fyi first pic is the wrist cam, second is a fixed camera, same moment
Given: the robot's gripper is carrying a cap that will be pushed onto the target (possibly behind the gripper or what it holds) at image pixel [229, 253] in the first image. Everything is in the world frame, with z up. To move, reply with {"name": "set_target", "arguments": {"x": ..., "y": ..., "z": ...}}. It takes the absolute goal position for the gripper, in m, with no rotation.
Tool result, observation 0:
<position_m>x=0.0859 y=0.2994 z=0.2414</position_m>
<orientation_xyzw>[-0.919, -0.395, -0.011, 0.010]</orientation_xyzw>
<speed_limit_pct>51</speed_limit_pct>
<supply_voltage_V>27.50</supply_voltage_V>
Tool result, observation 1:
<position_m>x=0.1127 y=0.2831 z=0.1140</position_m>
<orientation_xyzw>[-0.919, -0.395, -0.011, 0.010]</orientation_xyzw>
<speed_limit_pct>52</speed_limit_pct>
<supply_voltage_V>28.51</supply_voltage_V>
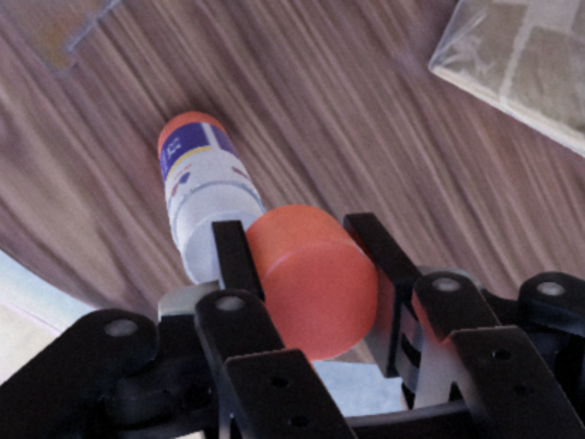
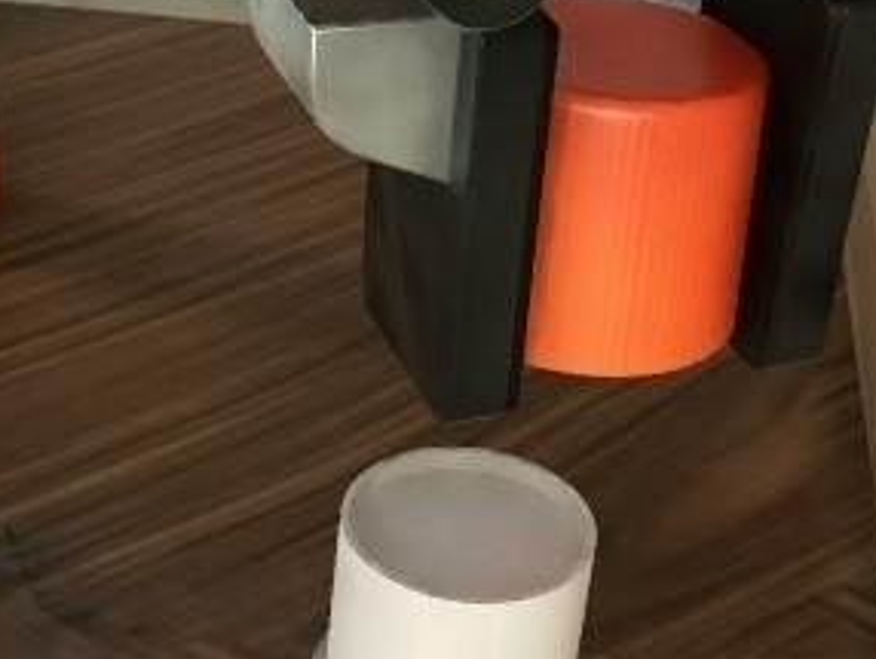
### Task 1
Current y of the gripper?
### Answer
0.2831 m
